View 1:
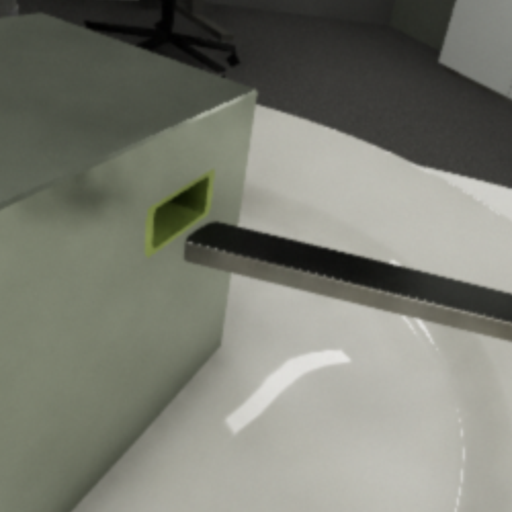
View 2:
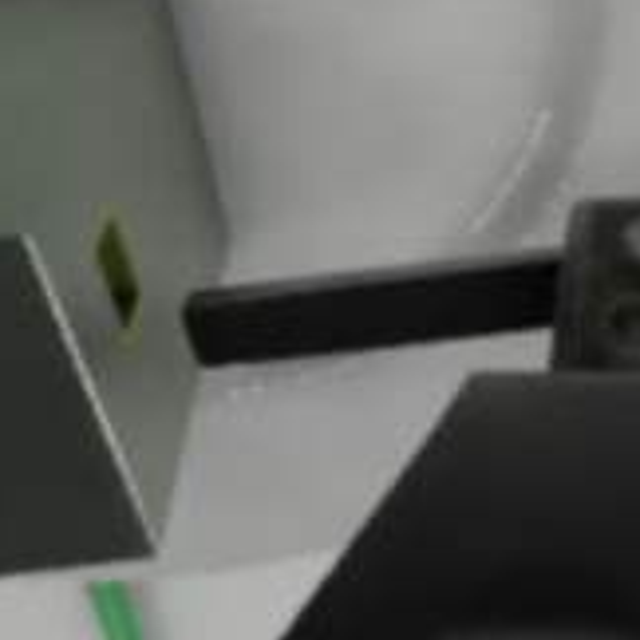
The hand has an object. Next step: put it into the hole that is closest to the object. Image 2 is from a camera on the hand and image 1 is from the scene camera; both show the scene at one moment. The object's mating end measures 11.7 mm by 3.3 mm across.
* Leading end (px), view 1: (196, 239)
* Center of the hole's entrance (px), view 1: (181, 211)
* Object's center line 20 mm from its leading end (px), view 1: (329, 272)
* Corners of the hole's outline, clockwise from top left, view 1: (154, 209), (209, 175), (205, 212), (151, 251)
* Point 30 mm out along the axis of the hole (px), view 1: (354, 275)
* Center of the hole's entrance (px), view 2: (118, 274)
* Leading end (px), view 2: (191, 331)
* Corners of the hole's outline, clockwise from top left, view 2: (111, 210), (139, 293), (126, 336), (95, 252)
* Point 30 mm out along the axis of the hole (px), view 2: (350, 253)
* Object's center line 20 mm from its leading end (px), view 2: (338, 313)
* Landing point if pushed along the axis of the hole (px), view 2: (131, 336)
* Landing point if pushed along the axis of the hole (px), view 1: (147, 220)

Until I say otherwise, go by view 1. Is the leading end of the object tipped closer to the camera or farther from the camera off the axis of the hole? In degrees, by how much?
3.4° closer

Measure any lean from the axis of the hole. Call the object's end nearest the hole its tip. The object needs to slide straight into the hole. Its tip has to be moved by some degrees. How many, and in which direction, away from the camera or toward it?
3.4 degrees, away from the camera.

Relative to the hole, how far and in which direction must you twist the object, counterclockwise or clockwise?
Twist it 10.1° counterclockwise.

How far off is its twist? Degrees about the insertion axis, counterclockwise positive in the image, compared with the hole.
-10.1

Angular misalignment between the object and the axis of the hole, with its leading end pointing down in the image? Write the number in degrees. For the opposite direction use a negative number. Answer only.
6.4

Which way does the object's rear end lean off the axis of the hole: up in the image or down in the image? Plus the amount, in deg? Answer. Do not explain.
6.4° up

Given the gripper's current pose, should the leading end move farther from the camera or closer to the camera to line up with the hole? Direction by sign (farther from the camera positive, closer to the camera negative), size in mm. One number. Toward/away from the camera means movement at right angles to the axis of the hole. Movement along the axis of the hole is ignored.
9

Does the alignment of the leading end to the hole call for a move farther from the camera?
Yes

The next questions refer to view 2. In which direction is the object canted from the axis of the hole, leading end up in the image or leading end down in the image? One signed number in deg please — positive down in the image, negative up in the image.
1.7

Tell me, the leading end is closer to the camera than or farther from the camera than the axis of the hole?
Farther

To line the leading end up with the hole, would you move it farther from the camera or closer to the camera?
Closer
